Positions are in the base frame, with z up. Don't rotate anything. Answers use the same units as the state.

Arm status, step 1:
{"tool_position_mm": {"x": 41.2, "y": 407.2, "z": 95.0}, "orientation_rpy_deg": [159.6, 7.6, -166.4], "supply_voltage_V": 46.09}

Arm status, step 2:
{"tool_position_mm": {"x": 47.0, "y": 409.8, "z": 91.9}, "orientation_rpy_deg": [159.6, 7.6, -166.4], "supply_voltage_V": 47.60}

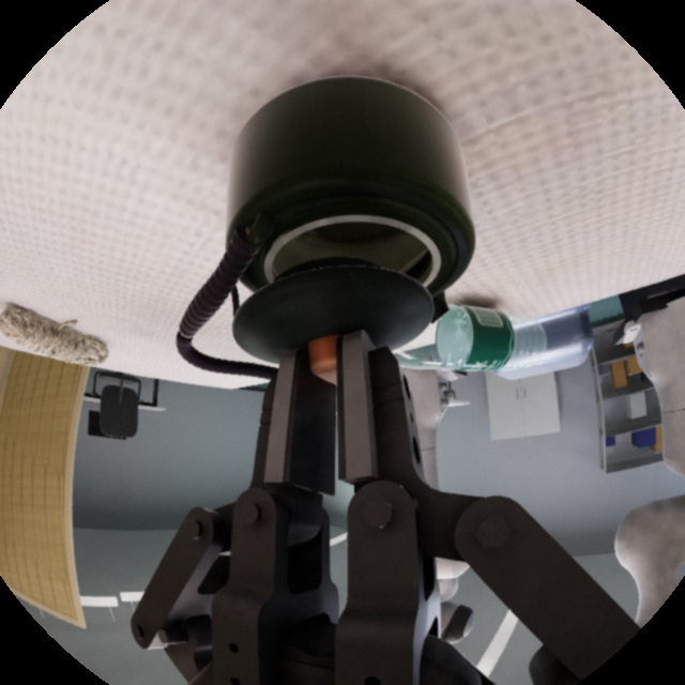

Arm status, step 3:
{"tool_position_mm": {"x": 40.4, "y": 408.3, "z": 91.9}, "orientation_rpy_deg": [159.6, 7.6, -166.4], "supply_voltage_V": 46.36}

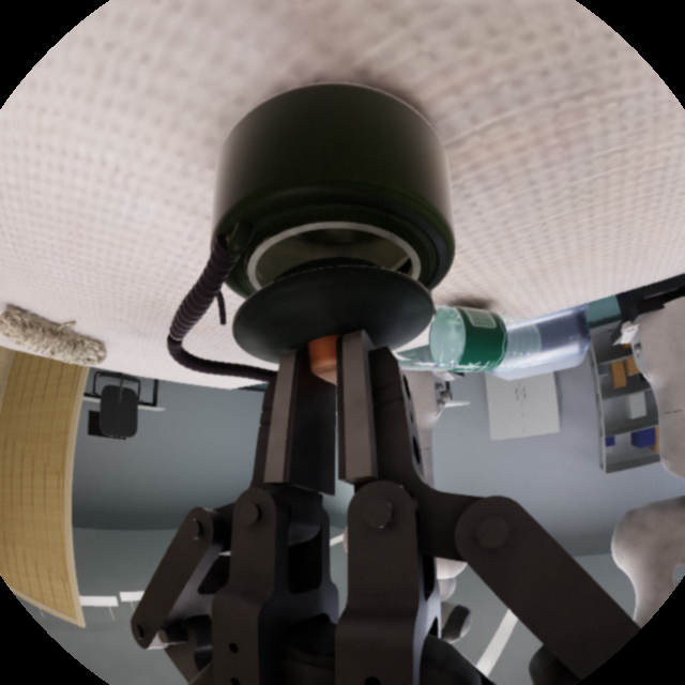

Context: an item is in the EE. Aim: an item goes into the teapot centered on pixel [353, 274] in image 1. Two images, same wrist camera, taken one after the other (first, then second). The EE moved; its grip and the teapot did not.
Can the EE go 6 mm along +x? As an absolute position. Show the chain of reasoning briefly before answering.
Now at {"x": 40.4, "y": 408.3, "z": 91.9}
Move by {"x": 6.0, "y": 0.0, "z": 0.0}
x: 40.4 + 6.0 = 46.4
y: 408.3 + 0.0 = 408.3
z: 91.9 + 0.0 = 91.9
So: {"x": 46.4, "y": 408.3, "z": 91.9}
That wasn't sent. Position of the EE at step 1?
{"x": 41.2, "y": 407.2, "z": 95.0}
